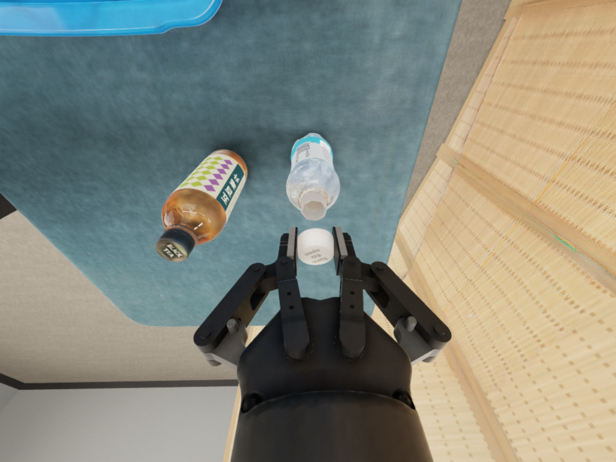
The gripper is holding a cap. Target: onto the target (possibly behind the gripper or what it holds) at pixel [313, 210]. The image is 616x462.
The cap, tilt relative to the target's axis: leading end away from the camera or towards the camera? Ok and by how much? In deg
Towards, 11°

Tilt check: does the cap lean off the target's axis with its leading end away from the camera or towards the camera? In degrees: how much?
Towards, 11°

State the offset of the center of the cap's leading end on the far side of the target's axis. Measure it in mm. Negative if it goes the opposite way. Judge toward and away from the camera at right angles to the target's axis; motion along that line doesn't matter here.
+5.6

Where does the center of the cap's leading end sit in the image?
(315, 239)

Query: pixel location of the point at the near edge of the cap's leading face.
(314, 227)

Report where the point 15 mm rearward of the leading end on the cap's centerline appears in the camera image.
(316, 254)

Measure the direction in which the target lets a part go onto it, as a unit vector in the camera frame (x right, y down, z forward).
[0.00, -0.63, 0.78]

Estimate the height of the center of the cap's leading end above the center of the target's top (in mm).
36.4 mm

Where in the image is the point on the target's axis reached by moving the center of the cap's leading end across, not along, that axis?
(314, 234)

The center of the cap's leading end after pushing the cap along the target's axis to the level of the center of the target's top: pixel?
(314, 215)
